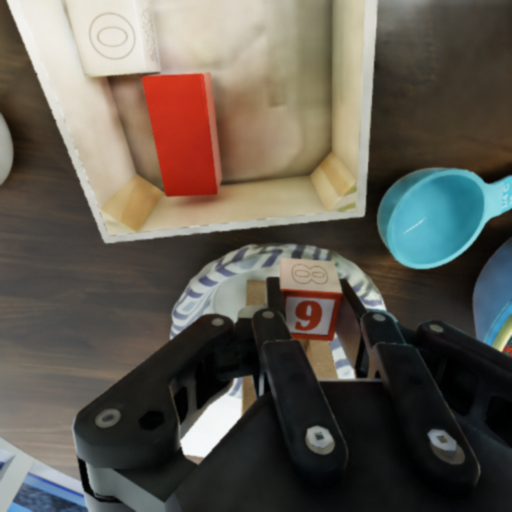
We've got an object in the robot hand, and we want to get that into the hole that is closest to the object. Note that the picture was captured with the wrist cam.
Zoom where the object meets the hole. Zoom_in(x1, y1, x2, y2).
zoom_in(220, 270, 400, 450)
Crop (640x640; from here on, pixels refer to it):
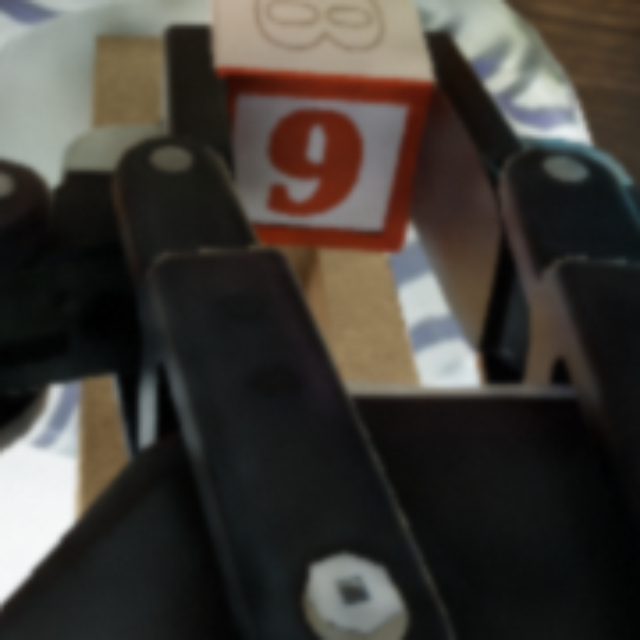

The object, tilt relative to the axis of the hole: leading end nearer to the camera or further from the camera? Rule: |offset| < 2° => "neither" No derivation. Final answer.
neither

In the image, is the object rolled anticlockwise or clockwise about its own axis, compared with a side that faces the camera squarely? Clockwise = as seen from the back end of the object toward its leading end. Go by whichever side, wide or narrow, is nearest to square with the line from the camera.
anticlockwise

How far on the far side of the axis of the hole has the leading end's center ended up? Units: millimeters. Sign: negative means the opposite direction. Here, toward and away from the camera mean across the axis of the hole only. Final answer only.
+2.3

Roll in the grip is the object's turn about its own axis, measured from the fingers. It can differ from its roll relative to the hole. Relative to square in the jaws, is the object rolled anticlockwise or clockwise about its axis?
clockwise

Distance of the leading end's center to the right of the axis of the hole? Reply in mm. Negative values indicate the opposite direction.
+5.0

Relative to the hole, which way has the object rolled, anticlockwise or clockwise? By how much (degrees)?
clockwise, 3°

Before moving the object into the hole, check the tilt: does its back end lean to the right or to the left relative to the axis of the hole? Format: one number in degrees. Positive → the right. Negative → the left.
-1

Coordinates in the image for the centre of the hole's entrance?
(238, 310)

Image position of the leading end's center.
(293, 176)

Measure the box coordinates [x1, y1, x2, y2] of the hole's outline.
[143, 237, 345, 394]

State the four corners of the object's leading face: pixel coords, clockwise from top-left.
(197, 108), (376, 120), (403, 254), (197, 239)

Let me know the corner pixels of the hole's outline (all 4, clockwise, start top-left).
(143, 237), (317, 244), (345, 394), (146, 386)

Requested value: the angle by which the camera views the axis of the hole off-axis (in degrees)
43°

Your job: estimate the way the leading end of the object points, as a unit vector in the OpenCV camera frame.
[-0.04, 0.86, 0.51]

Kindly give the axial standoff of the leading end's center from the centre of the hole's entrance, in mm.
27.9 mm

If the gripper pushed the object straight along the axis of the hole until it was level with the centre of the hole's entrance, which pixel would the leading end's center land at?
(270, 306)
